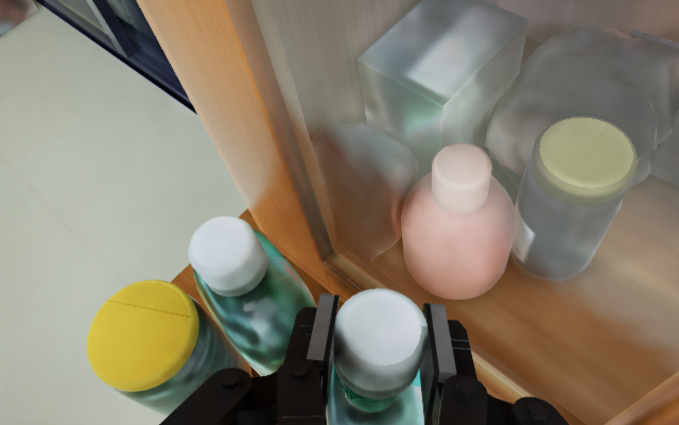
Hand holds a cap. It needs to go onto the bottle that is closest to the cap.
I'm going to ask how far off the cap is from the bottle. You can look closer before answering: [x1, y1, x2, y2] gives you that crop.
[300, 280, 440, 420]
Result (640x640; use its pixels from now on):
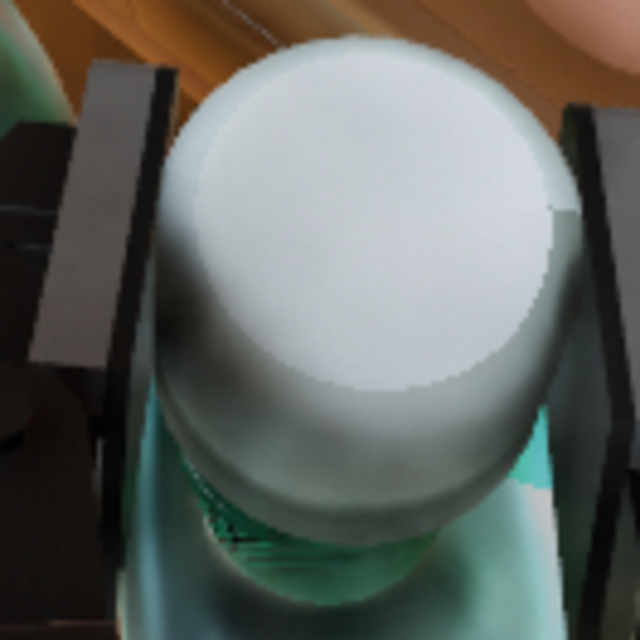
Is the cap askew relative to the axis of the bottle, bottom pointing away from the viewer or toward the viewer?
Toward
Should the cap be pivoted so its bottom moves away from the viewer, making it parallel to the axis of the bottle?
Yes
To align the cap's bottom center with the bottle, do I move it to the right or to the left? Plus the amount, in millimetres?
Left, 5 mm
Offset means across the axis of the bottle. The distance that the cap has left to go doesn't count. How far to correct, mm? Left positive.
5 mm
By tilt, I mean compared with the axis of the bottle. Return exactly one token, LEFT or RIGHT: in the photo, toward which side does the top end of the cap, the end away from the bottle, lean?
RIGHT
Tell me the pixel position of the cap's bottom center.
[348, 343]
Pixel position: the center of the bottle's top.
[301, 404]
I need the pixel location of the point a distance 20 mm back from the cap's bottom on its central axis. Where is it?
[368, 238]
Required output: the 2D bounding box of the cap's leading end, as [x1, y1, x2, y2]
[151, 160, 547, 544]
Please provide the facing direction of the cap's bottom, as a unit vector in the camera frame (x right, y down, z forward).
[-0.02, 0.58, 0.81]
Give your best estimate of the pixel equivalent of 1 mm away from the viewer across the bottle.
12.1
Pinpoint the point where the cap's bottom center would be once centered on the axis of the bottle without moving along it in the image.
[283, 353]
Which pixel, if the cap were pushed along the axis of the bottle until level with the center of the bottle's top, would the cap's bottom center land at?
[363, 395]
